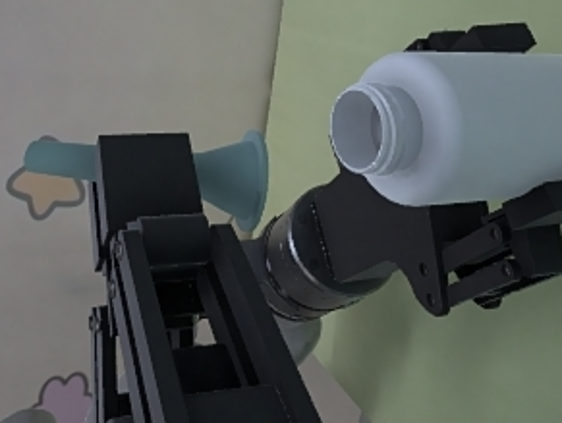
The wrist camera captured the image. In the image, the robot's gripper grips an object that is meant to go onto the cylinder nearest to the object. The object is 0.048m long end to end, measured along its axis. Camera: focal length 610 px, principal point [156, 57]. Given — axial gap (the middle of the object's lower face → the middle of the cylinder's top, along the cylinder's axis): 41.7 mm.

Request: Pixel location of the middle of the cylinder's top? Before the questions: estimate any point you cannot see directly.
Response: [354, 129]
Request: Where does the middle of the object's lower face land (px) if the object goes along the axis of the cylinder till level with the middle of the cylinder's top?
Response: [407, 173]
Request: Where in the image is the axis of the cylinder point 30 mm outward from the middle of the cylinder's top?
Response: [255, 130]
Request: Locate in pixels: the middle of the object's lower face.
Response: [251, 180]
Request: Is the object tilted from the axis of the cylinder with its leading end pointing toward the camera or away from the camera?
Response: toward
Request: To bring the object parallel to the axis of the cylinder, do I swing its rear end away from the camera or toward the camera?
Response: toward
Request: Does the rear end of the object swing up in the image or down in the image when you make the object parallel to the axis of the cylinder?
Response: down
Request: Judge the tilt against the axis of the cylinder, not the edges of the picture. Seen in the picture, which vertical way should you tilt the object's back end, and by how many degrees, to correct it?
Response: Down, 8°
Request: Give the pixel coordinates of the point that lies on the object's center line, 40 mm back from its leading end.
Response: [65, 159]
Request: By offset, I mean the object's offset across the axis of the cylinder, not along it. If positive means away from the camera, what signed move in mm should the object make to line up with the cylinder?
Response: +18 mm
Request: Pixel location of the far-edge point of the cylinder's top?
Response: [328, 131]
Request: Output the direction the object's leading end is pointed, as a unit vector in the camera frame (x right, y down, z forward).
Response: [0.98, 0.13, 0.13]
